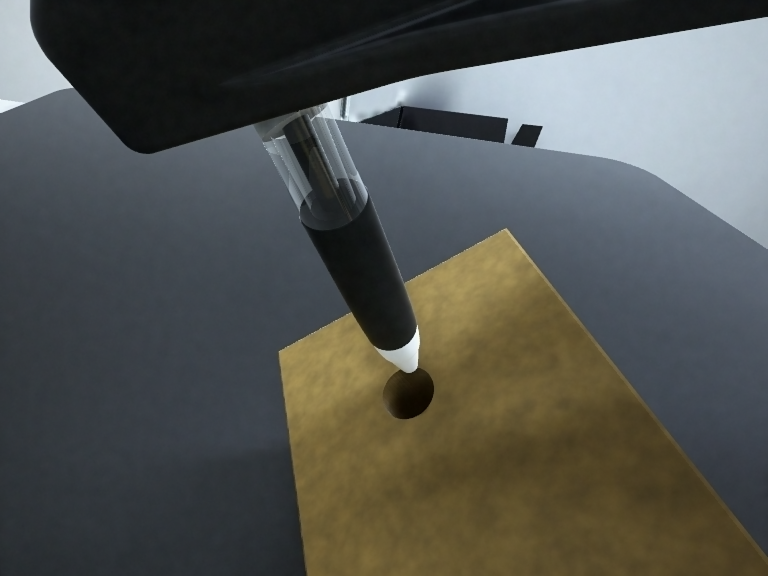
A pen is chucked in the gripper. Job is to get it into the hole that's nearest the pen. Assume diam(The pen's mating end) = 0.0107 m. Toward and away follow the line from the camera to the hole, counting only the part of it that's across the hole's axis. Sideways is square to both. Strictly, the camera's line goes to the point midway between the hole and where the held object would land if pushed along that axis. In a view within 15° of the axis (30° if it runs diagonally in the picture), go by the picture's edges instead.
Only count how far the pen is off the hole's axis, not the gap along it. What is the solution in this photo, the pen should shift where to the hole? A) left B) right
A
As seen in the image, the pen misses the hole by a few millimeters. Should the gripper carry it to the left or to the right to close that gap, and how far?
To the left, 4.4 mm
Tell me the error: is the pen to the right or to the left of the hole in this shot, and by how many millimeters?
To the right, 4.4 millimeters
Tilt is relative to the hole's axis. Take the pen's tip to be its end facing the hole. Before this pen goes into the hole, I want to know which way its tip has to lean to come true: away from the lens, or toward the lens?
Toward the lens
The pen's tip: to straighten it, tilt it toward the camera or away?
Toward, by 9°.
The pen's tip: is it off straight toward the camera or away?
Away, by 9°.
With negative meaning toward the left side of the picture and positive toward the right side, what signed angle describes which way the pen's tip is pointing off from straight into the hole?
-6°
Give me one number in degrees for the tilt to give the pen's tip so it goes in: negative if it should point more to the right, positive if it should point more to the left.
-6°
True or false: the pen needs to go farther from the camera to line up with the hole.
False
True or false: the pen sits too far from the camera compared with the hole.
True
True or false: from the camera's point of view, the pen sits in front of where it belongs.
False
